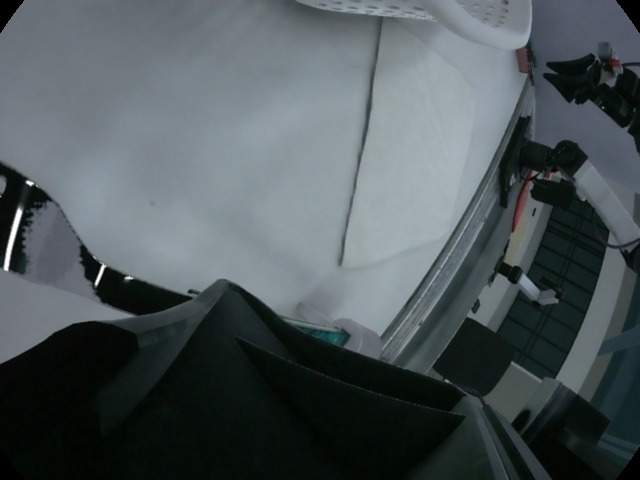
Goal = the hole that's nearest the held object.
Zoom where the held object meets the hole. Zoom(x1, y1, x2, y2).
zoom(280, 280, 380, 380)
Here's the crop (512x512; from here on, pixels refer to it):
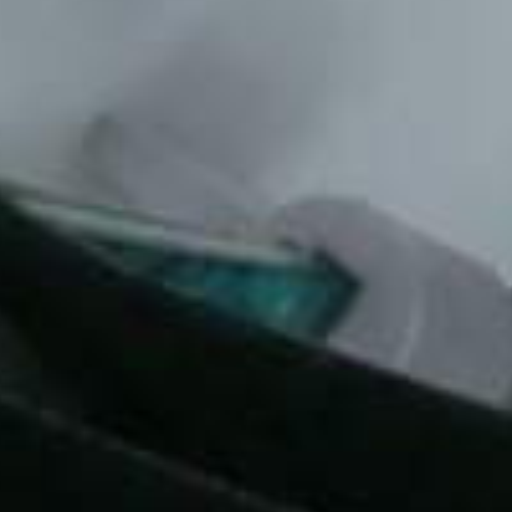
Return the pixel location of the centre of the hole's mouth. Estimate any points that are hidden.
[312, 303]
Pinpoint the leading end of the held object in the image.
[297, 296]
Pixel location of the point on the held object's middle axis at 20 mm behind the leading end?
[231, 288]
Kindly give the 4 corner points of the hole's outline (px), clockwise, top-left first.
[315, 245], [367, 283], [310, 363], [260, 323]
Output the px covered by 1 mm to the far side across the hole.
6.7
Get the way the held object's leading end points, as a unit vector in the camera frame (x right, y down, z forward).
[0.44, 0.37, 0.82]
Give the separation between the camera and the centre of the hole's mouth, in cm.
18.1 cm
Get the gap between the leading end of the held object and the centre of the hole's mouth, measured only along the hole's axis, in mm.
7.6 mm
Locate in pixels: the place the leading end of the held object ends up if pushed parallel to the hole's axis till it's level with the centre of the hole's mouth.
[323, 305]
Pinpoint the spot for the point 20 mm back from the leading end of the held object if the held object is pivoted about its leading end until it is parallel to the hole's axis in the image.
[219, 266]
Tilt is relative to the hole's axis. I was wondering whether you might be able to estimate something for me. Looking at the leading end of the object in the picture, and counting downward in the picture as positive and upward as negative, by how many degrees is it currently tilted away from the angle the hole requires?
-5°
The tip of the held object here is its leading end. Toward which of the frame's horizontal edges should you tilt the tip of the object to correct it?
Toward the bottom edge
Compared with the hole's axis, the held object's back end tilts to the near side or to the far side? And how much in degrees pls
near side, 7°
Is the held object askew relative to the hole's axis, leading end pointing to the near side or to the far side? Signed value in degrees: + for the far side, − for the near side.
+7
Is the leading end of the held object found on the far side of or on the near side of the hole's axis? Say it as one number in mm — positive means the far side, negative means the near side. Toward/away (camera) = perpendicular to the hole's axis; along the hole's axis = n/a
-1.6
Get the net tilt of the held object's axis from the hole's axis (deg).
9°
